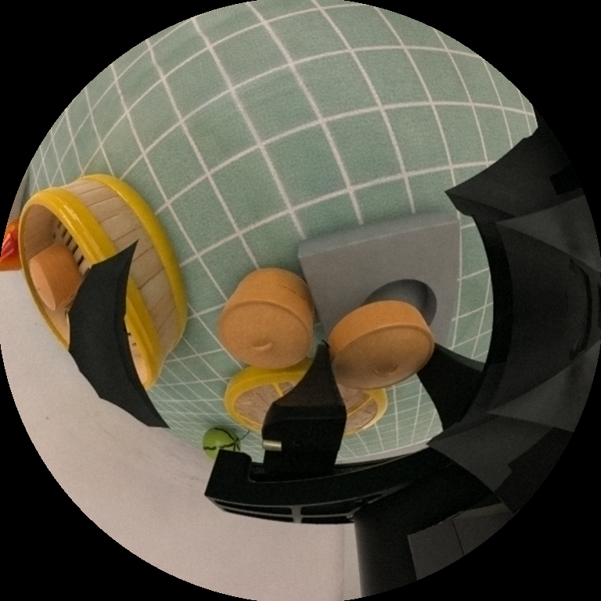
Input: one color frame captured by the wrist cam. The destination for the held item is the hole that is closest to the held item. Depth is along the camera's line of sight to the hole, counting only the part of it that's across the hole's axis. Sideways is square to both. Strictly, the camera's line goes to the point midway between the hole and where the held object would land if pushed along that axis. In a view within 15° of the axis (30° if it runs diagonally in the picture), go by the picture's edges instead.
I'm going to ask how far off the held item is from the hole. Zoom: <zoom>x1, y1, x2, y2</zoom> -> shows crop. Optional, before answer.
<zoom>270, 220, 480, 430</zoom>
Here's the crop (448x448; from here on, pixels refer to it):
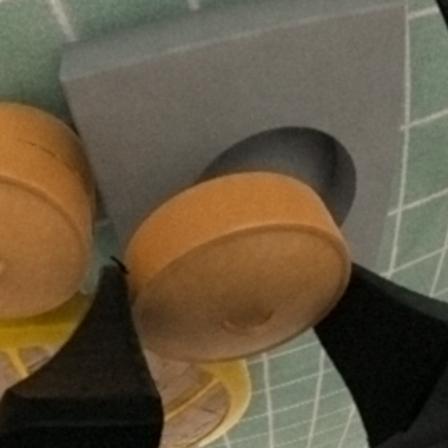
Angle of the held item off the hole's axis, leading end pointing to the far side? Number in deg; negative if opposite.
-3
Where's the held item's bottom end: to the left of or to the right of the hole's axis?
Left
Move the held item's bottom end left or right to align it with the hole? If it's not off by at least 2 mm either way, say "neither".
Right
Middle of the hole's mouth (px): (273, 210)
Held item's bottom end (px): (229, 257)
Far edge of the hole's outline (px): (291, 266)
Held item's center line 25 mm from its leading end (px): (251, 330)
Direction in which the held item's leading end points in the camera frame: [0.02, -0.61, 0.80]
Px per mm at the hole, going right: 3.0
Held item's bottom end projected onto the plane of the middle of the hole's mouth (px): (215, 214)
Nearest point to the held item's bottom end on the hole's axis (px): (292, 251)
